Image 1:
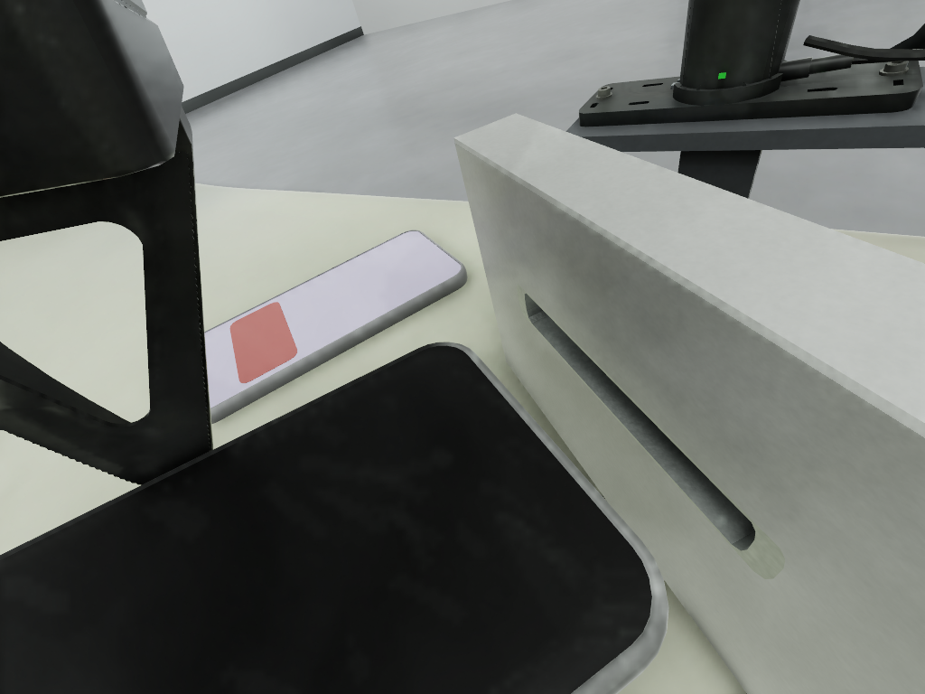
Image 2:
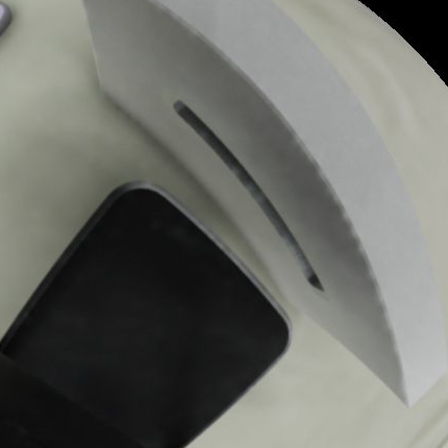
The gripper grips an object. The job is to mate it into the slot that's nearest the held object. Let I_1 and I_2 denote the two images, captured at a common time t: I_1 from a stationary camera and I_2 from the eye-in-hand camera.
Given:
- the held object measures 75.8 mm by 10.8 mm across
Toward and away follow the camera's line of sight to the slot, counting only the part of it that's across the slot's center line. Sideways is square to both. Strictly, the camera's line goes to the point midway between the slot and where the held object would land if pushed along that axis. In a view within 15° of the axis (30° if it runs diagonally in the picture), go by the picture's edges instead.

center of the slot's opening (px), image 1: (605, 389)
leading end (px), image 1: (542, 435)
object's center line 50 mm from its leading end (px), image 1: (313, 573)
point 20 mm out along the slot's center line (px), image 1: (529, 428)
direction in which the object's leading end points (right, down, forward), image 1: [0.87, -0.44, 0.24]
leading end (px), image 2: (232, 252)
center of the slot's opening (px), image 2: (260, 197)
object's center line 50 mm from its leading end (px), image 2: (125, 368)
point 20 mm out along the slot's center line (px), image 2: (215, 236)
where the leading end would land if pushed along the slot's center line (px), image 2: (277, 213)
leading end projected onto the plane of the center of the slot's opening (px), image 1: (622, 394)
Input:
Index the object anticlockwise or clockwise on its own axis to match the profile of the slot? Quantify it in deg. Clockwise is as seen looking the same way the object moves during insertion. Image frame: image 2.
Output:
0°
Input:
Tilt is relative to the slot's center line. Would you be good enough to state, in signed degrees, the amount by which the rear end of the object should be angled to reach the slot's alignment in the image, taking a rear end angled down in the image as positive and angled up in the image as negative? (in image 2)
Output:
-7°
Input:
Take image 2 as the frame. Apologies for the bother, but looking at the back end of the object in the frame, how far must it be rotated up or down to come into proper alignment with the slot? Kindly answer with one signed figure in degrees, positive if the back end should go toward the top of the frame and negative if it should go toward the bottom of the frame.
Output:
+7°
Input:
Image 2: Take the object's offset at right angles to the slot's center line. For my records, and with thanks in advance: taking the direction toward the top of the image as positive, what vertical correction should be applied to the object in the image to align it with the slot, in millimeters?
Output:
+7.0 mm
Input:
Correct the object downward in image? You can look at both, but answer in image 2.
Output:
No
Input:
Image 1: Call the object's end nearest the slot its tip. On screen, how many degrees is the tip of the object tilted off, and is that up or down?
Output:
4°, up
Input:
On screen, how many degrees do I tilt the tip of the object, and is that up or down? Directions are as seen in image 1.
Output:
4°, down
